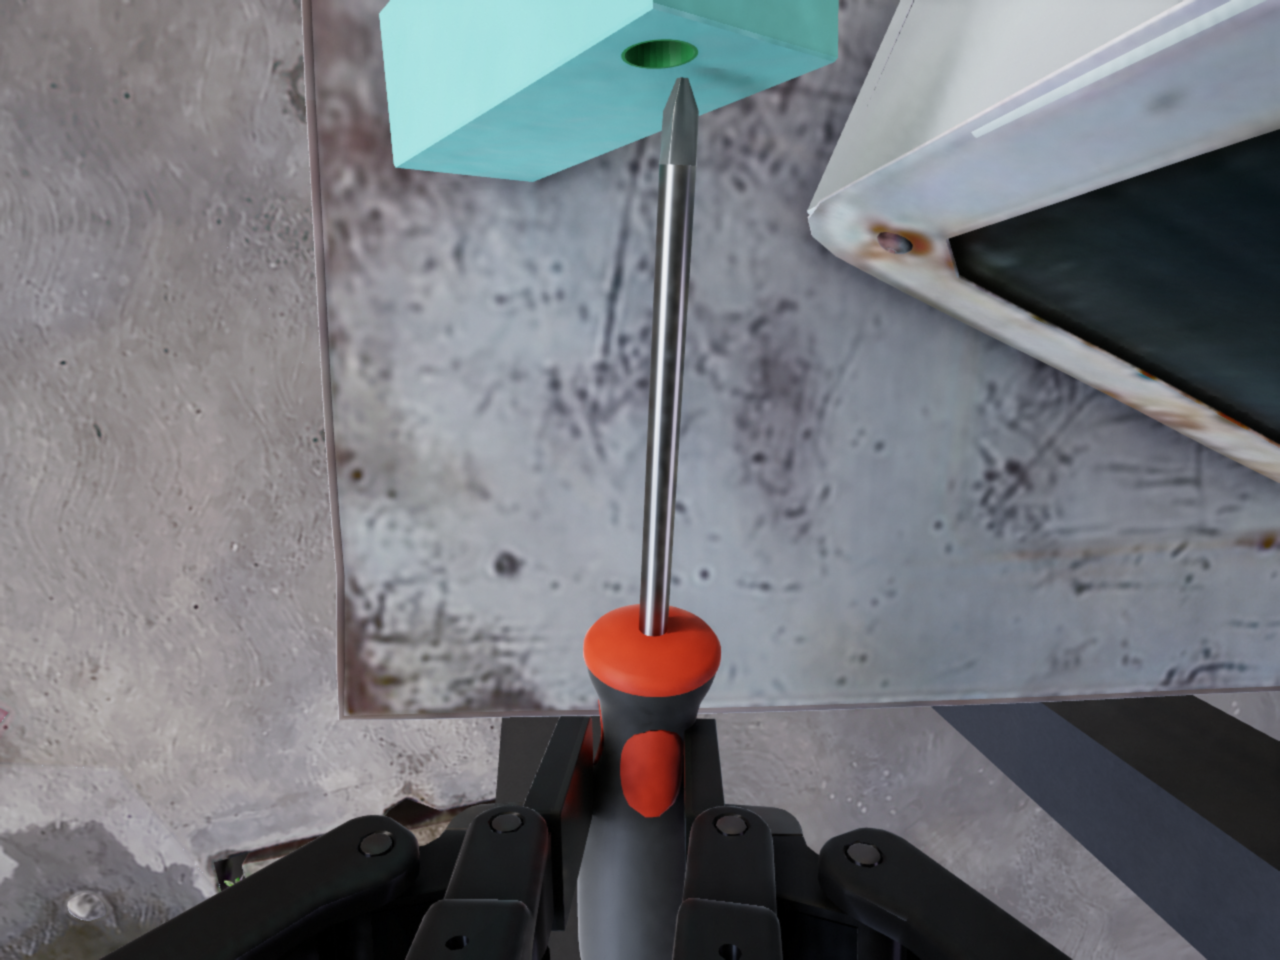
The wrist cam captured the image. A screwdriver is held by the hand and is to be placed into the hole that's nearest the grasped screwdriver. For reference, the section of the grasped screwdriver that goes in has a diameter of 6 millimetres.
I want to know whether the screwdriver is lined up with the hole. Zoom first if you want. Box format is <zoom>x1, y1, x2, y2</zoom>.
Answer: <zoom>580, 0, 830, 250</zoom>
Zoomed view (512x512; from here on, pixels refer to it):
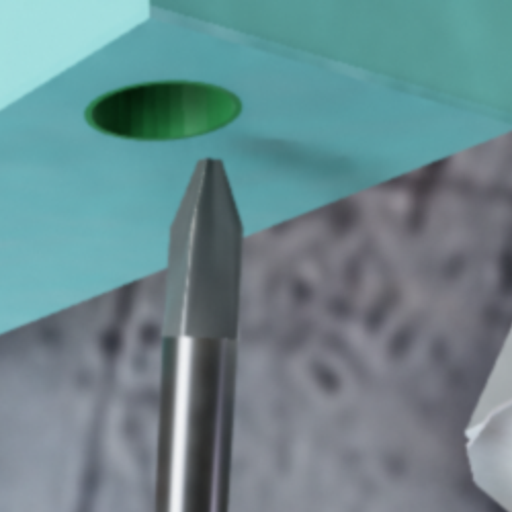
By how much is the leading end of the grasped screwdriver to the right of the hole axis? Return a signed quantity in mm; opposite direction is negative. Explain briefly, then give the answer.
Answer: Leading end at (210, 159), hole at (163, 112)
Gap along the axis ≈ 2.3 mm
Pushed straight in, it lands at (209, 125)
Its miss has a component of 45.7 px to the right
Scale that way ≈ 13.99 px/mm
Offset = 45.7 / 13.99 = 3.3 mm
Answer: 3.3
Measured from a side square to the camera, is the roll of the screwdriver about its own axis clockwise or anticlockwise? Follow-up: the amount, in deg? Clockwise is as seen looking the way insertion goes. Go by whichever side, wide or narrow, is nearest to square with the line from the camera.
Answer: 24 degrees clockwise
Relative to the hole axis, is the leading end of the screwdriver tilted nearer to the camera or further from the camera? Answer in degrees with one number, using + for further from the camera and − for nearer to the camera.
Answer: -11
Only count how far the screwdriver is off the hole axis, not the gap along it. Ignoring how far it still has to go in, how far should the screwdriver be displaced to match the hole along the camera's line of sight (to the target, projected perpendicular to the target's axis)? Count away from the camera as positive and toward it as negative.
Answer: -3.1 mm
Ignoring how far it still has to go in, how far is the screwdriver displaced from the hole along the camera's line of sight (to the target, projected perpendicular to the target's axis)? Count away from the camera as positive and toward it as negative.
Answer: +3.1 mm
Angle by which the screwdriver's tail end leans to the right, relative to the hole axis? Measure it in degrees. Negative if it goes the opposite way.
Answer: -5
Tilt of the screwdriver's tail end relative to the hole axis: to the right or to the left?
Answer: Left
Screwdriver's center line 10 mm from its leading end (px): (202, 309)
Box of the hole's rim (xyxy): [92, 83, 234, 138]
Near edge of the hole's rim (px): (161, 83)
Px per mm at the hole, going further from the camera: 5.4
